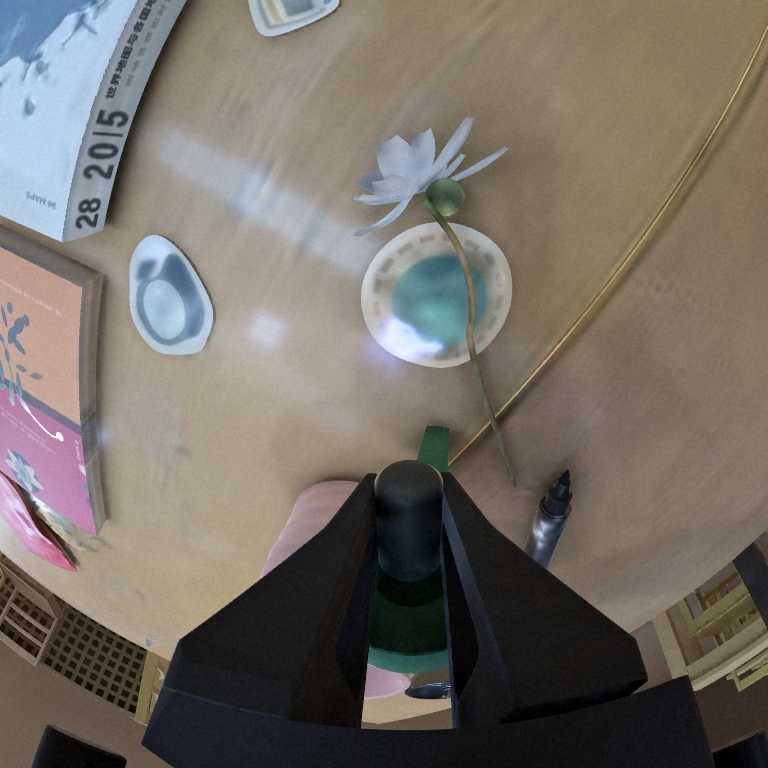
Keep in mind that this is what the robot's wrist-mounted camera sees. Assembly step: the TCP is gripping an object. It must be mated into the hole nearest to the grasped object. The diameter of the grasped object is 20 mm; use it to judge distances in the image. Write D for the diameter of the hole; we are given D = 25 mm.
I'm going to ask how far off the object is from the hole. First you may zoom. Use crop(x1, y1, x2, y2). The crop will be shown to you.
crop(330, 460, 520, 650)
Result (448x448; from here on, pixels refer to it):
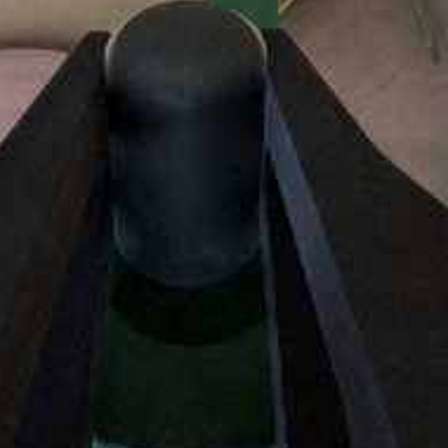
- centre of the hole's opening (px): (192, 267)
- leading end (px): (187, 228)
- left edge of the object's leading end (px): (114, 227)
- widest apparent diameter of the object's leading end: 148 px
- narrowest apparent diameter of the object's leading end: 115 px
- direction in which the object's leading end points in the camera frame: [0.05, 0.88, 0.46]
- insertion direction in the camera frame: [0.03, 0.87, 0.48]
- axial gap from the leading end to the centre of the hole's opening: 4.3 mm
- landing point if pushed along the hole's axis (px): (187, 245)
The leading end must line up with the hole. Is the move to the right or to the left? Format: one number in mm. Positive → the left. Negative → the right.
-0.8
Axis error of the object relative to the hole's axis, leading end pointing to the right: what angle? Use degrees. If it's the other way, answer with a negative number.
+1
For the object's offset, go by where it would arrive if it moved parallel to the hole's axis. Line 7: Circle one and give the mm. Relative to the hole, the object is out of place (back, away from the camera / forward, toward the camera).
Back, away from the camera, 3.7 mm
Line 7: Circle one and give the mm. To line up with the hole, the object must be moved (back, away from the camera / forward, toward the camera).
Forward, toward the camera, 3.7 mm
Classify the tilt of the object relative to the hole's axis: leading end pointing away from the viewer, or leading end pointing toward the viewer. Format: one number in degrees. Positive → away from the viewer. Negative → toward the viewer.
-1
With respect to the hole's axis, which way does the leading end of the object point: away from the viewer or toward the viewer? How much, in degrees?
1 degree toward
